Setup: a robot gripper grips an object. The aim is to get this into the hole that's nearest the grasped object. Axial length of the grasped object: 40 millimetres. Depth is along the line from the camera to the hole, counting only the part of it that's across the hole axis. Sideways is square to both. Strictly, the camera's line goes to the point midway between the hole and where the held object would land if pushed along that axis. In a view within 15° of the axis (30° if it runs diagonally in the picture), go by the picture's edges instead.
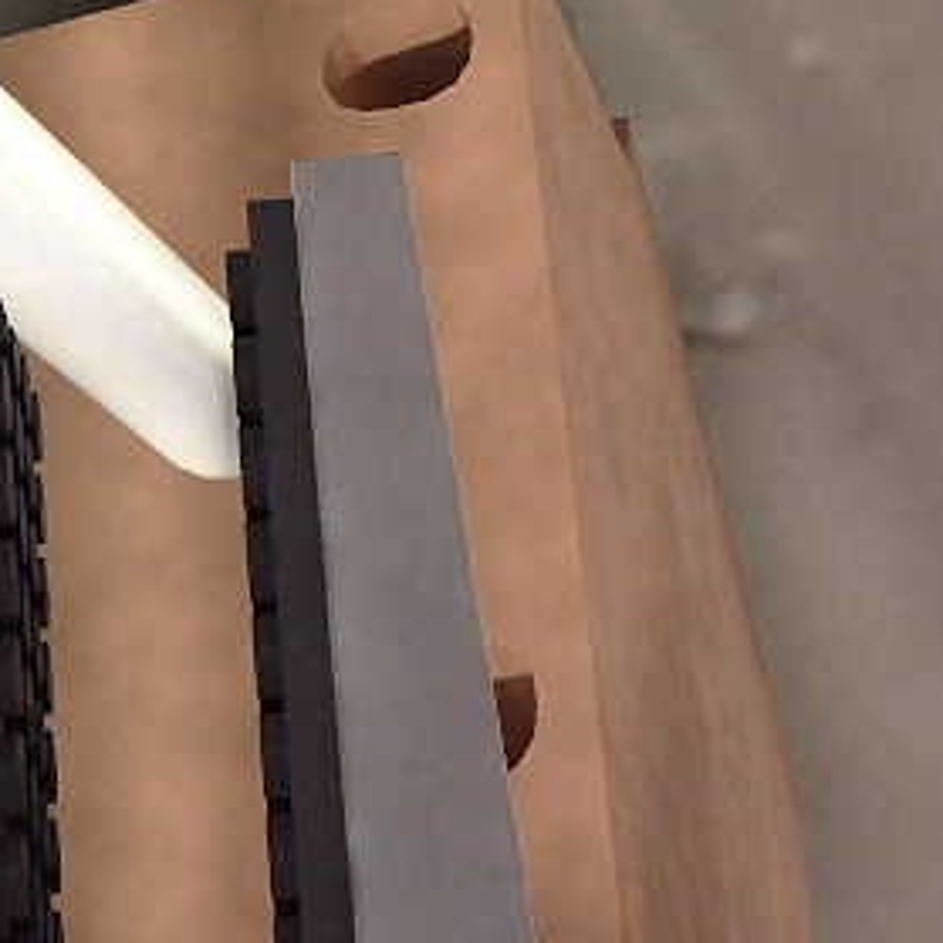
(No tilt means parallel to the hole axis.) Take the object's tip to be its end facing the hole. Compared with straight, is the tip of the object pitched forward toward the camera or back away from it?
The tip is pitched back away from the camera.

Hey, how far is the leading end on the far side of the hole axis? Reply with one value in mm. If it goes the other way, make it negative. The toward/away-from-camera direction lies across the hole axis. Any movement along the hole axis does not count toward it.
-4.0

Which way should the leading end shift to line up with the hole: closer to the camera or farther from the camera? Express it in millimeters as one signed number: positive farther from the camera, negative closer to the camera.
4.0
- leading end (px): [236, 418]
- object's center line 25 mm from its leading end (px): [41, 247]
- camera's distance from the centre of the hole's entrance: 18.8 cm
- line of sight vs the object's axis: 26°
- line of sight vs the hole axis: 32°
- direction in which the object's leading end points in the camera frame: [0.37, 0.37, 0.85]
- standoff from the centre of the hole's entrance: 39.5 mm
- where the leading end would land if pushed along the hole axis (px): [472, 770]
